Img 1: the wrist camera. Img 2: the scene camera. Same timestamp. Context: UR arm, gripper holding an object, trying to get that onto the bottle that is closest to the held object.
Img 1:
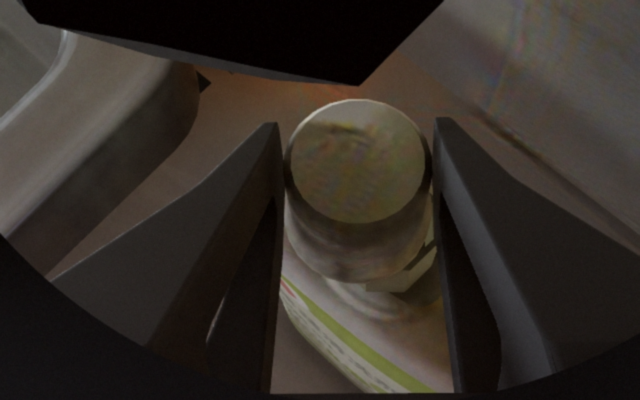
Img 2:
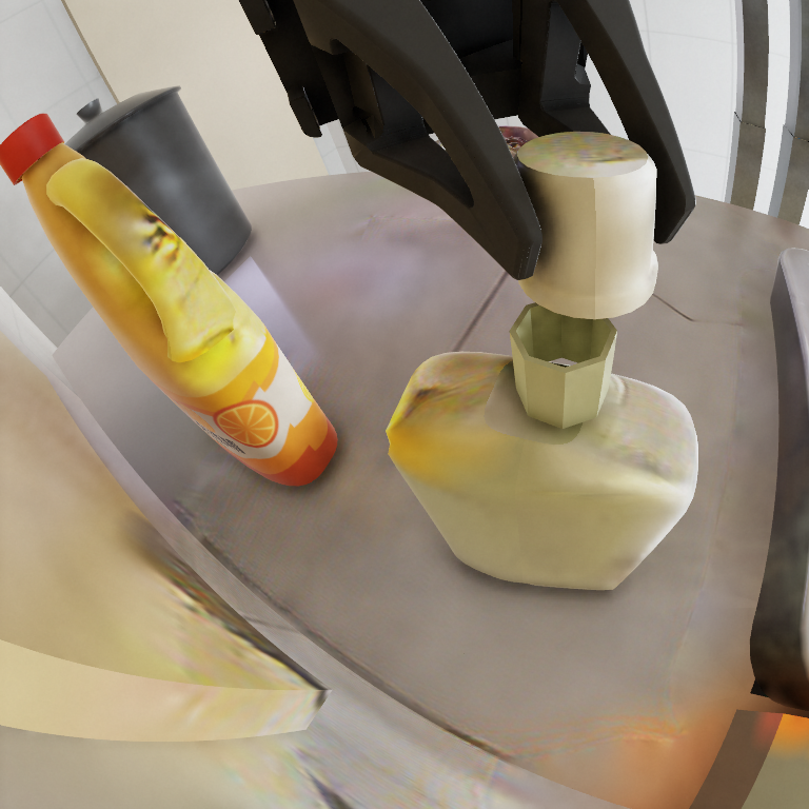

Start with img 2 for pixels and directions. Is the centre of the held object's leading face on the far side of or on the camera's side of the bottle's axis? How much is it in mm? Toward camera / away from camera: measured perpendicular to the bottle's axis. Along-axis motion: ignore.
Far side, 5.6 mm

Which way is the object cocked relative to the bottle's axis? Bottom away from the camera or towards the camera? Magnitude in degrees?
Away, 0.9 degrees

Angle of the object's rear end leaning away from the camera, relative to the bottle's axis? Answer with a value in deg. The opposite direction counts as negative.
-0.9

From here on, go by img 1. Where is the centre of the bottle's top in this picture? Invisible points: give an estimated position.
(388, 220)

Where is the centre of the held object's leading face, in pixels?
(356, 212)

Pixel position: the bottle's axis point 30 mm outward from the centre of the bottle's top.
(394, 168)

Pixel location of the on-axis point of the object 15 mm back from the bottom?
(357, 185)

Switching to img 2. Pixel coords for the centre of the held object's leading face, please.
(586, 270)

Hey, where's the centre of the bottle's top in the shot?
(563, 330)

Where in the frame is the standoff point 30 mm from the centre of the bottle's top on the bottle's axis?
(559, 209)

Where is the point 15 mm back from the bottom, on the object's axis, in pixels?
(585, 207)

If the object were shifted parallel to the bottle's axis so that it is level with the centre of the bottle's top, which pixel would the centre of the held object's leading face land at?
(585, 314)

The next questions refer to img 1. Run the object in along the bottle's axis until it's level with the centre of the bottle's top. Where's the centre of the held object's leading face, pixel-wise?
(356, 231)

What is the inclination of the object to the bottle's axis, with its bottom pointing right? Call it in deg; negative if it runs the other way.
-0.6
